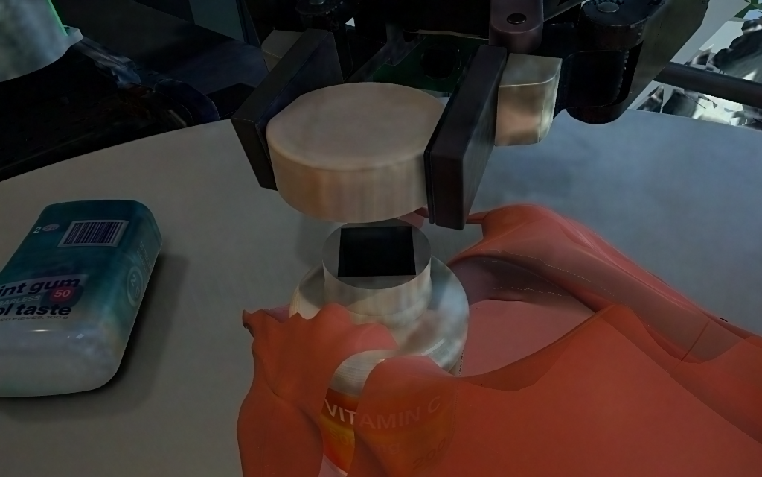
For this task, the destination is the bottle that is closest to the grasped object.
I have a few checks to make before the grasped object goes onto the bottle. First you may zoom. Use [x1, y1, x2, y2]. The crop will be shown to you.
[180, 60, 550, 430]
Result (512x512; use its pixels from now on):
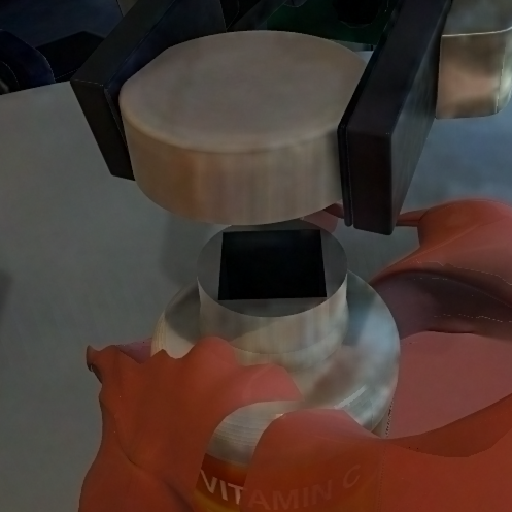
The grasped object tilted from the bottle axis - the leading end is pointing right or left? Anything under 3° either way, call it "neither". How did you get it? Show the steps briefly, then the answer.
Leading end at [252, 152]
10 mm back along its center line: [248, 97]
If it were straight, that would be at [249, 97]
The difference has a component of 1.1 px left
At about 6.43 px/mm, that's 1.1 / 6.43 = 0.2 mm
Its upper end leans asin(0.2 / 10) = 1° that way, so its leading end points right
Answer: neither
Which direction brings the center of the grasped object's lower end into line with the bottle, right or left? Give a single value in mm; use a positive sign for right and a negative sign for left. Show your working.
Leading end at [252, 152], bottle at [271, 262]
Gap along the axis ≈ 32.5 mm
Pushed straight on, it lands at [260, 295]
Its miss has a component of 12.7 px left
Scale that way ≈ 5.03 px/mm
Offset = 12.7 / 5.03 = 2.5 mm
Answer: 2.5
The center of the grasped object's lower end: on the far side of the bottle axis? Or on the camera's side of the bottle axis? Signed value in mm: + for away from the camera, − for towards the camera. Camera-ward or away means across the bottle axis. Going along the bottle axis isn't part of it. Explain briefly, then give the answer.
Leading end at [252, 152], bottle at [271, 262]
Gap along the axis ≈ 32.5 mm
Pushed straight on, it lands at [260, 295]
Its miss has a component of 31.6 px towards the camera
Scale that way ≈ 3.41 px/mm
Offset = 31.6 / 3.41 = 9.3 mm
Answer: -9.3
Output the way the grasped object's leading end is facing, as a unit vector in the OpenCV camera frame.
[0.04, 0.77, 0.63]
